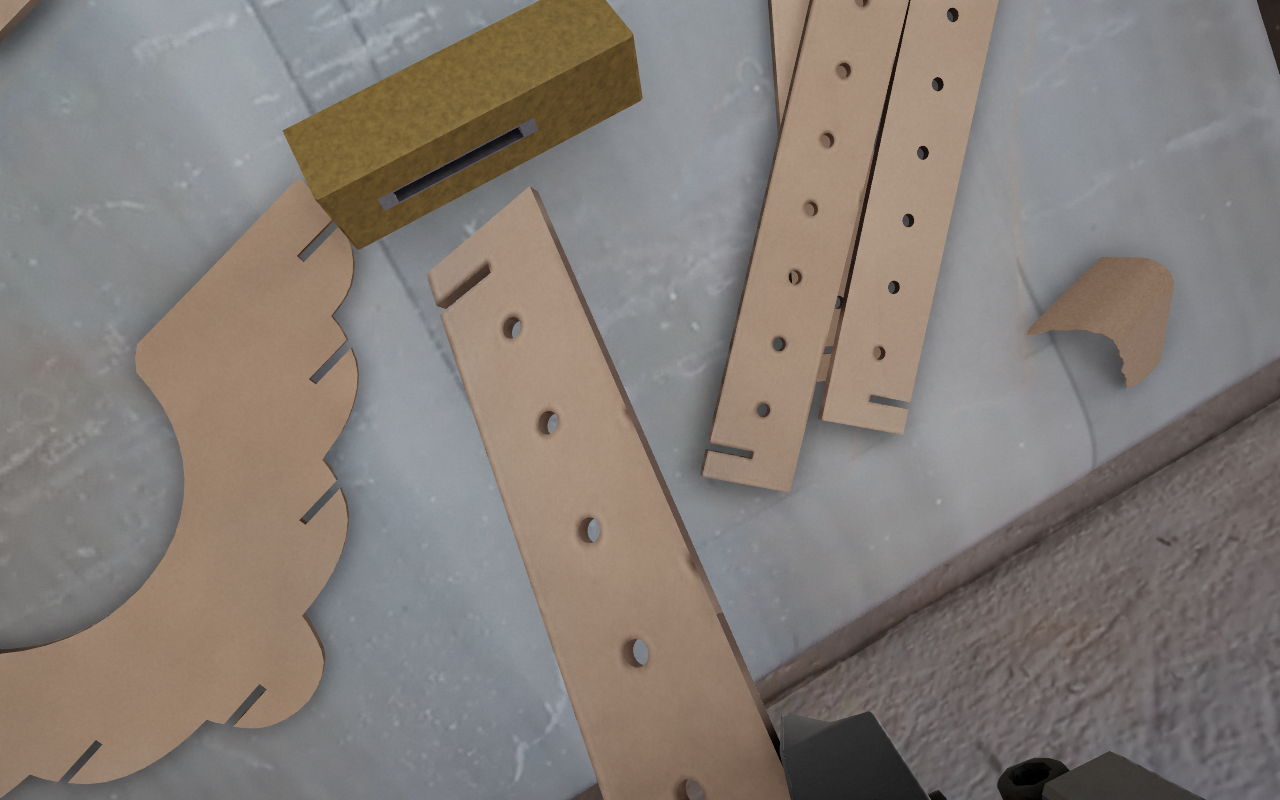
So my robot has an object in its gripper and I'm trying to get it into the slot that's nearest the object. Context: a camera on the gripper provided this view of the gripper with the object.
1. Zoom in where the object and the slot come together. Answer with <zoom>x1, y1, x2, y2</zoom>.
<zoom>230, 0, 940, 710</zoom>
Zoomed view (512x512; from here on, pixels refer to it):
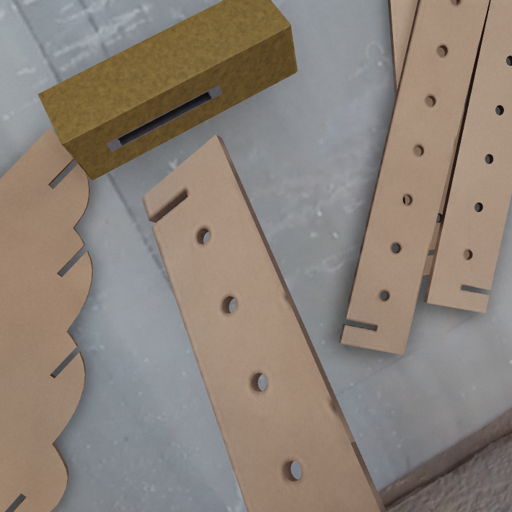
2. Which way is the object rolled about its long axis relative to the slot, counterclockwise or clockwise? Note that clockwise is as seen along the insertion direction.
counterclockwise
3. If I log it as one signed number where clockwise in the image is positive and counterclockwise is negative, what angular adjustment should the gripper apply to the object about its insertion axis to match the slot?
26°
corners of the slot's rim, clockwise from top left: x=117, y=138, x=208, y=91, x=211, y=98, x=122, y=145
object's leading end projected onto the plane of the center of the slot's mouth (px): x=153, y=122
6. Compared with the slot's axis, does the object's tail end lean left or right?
left
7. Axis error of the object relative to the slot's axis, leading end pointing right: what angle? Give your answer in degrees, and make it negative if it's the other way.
7
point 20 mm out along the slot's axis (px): x=189, y=158
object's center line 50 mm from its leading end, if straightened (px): x=251, y=290
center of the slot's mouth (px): x=165, y=118
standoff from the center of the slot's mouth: 22 mm
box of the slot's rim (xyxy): [117, 91, 211, 145]
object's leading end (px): x=180, y=168
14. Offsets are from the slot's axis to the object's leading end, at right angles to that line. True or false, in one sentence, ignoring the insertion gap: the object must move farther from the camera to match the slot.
True, it must move farther from the camera.
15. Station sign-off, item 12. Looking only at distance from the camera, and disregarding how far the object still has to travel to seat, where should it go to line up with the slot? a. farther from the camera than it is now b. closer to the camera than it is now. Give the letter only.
a
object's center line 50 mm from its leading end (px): x=231, y=300
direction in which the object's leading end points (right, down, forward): [-0.38, -0.84, 0.38]
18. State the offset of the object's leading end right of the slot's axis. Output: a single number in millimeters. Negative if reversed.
-4
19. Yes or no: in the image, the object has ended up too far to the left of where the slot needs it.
Yes
